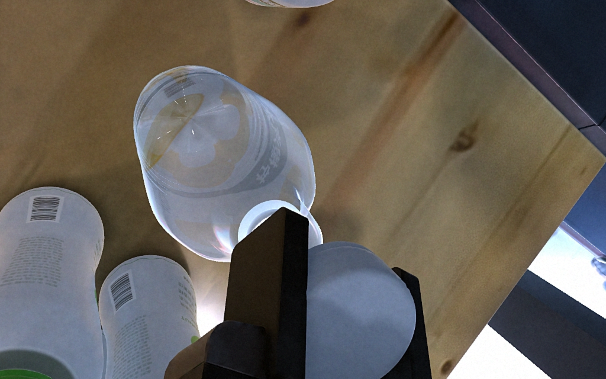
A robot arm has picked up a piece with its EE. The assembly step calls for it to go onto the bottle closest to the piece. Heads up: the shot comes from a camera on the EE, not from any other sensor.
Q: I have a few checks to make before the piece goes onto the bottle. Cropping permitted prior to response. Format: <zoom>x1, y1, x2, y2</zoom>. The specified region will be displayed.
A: <zoom>190, 129, 440, 379</zoom>
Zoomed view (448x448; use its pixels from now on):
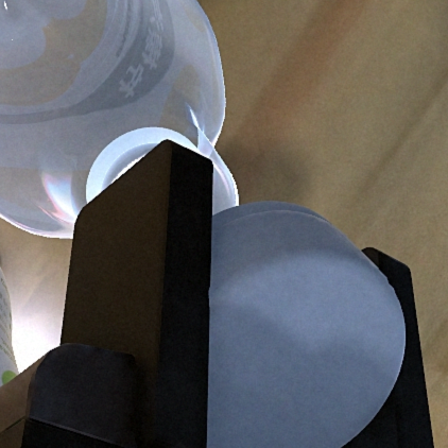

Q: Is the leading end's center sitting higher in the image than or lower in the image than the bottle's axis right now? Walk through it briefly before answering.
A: Leading end at (250, 307), bottle at (167, 214)
Gap along the axis ≈ 35.2 mm
Pushed straight on, it lands at (170, 200)
Its miss has a component of 13.6 px toward the top of the picture
Scale that way ≈ 5.67 px/mm
Offset = 13.6 / 5.67 = 2.4 mm
Final answer: Higher

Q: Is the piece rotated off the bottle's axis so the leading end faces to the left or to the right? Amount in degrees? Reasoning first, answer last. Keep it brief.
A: Leading end at (250, 307)
10 mm back along its center line: (281, 347)
If it were straight, that would be at (281, 348)
The difference has a component of 0.1 px to the right
At about 7.84 px/mm, that's 0.1 / 7.84 = 0.0 mm
Its back end leans asin(0.0 / 10) = 0° that way
Final answer: 0 degrees
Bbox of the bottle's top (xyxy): [92, 142, 239, 283]
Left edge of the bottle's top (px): (92, 225)
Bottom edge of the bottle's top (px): (168, 282)
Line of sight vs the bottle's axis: 30 degrees
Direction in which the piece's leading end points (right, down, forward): [-0.33, -0.29, 0.90]
